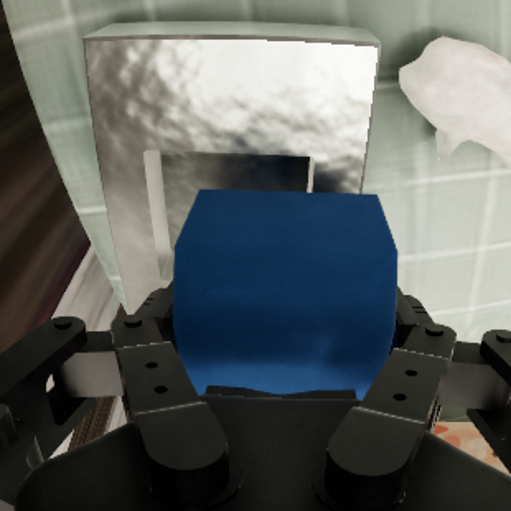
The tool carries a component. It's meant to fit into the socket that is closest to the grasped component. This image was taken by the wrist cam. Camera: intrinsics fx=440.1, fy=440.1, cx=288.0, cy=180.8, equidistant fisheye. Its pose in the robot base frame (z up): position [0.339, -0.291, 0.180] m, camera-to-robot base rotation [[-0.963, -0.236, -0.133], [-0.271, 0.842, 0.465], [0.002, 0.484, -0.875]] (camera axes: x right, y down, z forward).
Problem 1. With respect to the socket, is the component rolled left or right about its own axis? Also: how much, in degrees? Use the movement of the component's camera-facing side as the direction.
left, 1°
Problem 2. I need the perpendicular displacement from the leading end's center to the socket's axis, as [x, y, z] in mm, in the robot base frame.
[24.4, 1.3, 0.0]
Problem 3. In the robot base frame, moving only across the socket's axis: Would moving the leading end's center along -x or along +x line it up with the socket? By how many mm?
+x, 24 mm
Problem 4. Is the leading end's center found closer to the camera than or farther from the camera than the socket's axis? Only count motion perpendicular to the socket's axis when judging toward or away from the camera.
farther
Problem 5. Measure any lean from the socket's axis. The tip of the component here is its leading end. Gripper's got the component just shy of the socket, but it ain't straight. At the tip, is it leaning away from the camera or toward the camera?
Away
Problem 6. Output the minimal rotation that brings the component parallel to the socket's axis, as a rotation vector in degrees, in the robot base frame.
[-4, -2, 0]
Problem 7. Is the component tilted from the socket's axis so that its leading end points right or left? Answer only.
right
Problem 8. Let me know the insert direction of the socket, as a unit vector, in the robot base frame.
[0.00, 0.00, -1.00]
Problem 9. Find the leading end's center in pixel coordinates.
(286, 266)
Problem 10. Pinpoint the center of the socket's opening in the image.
(228, 225)
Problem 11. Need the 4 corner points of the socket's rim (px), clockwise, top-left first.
(143, 150), (314, 156), (303, 287), (160, 279)
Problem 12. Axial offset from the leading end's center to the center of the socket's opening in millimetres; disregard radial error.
19 mm
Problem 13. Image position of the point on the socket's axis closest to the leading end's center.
(223, 254)
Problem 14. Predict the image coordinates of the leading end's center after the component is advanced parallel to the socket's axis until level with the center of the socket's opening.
(286, 236)
